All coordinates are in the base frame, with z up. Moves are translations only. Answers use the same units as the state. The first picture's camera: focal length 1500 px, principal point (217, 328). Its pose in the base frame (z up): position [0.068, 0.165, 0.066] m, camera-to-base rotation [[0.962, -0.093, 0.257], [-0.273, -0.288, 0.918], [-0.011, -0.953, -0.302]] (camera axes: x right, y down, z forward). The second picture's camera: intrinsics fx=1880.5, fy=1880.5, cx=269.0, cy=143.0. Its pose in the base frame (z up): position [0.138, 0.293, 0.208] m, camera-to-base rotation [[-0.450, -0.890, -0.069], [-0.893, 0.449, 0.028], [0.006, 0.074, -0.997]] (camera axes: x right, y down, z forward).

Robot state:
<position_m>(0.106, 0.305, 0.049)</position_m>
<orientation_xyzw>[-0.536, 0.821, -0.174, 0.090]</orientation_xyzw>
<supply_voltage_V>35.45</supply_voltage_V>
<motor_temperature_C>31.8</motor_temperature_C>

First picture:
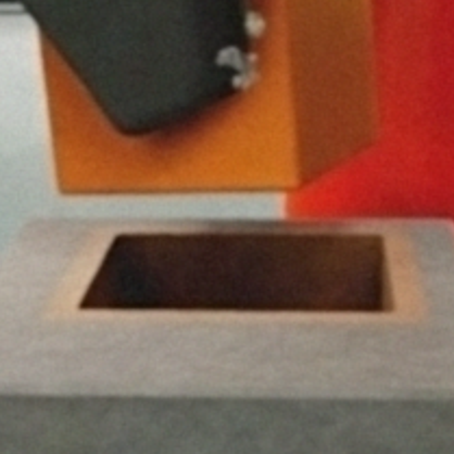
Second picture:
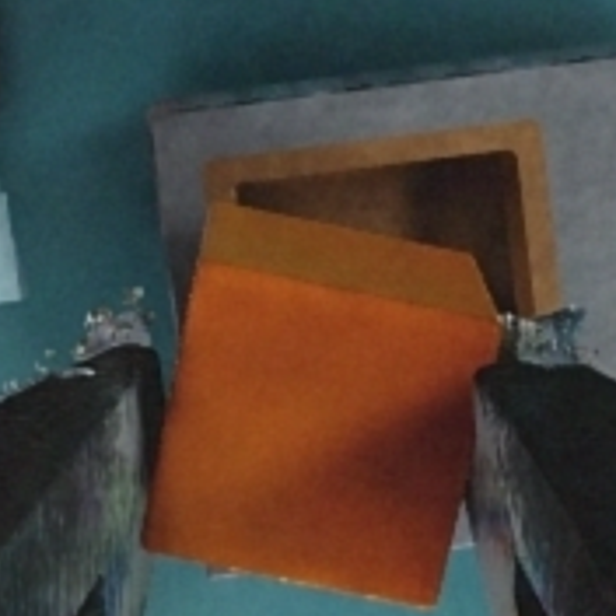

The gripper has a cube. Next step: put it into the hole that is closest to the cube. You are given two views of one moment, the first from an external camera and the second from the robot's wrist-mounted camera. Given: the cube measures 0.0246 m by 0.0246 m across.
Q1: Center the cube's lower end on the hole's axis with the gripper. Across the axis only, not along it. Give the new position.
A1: (0.105, 0.297, 0.049)

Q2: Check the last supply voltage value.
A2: 35.45 V
